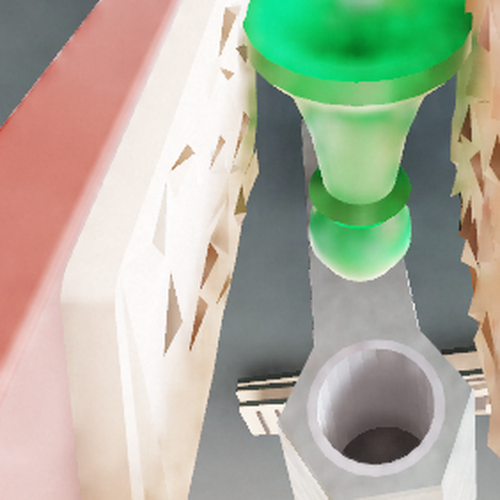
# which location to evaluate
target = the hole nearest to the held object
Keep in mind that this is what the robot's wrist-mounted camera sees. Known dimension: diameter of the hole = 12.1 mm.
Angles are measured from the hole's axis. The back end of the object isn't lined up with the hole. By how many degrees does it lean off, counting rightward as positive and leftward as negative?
+4°
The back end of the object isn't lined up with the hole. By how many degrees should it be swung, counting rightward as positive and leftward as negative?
-4°
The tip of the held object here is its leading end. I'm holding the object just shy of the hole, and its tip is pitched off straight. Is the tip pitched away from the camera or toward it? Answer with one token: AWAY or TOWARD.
TOWARD
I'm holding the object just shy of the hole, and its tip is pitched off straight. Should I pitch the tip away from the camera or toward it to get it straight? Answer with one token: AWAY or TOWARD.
AWAY
